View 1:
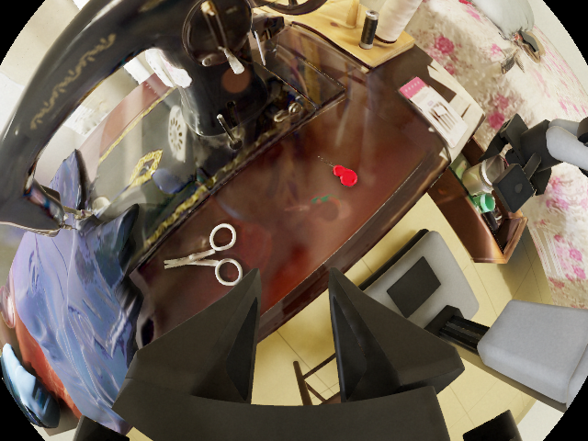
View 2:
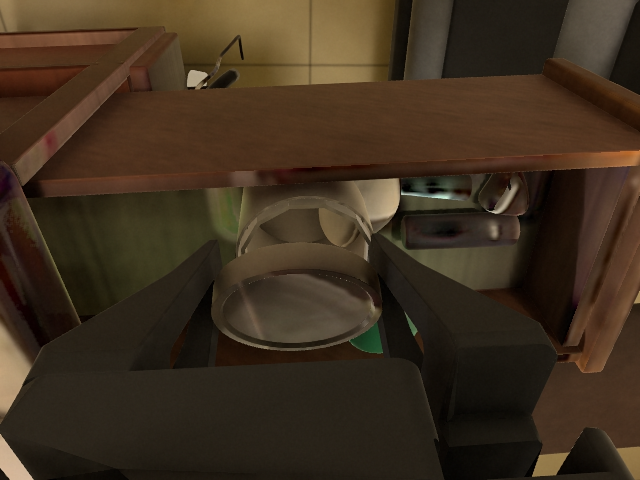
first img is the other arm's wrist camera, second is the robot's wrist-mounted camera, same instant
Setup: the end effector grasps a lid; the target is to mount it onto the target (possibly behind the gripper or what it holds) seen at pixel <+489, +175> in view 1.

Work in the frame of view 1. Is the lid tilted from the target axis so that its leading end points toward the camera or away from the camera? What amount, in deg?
Away, 18.2°
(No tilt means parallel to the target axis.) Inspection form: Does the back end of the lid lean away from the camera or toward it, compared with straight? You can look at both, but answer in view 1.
The back end leans 18.2° toward the camera.
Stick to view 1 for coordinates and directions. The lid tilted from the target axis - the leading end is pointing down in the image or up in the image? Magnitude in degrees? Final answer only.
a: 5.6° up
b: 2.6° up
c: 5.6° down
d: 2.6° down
a
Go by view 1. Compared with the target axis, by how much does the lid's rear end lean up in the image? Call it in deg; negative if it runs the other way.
-5.6
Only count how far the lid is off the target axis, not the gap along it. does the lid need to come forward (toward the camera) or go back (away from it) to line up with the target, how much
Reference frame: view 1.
back, 1.2 mm
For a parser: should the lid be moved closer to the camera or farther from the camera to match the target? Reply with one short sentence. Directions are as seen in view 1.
It should be moved farther from the camera.
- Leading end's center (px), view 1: (494, 170)
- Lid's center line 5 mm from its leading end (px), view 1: (495, 170)
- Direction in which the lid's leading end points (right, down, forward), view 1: [0.26, -0.07, 0.96]
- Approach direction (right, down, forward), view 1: [0.00, 0.13, 0.99]
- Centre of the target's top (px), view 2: (307, 261)
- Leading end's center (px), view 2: (297, 290)
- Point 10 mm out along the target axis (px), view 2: (309, 278)
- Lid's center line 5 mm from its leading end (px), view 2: (297, 304)
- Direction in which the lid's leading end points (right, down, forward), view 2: [-0.06, -0.80, 0.60]
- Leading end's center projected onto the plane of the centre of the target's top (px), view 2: (295, 261)
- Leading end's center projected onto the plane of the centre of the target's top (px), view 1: (487, 173)
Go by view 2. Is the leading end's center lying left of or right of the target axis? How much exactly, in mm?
Left, 4.1 mm
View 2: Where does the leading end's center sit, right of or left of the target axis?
Left
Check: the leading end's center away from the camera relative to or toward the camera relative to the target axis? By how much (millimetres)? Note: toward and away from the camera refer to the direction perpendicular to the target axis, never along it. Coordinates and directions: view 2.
Toward, 0.3 mm
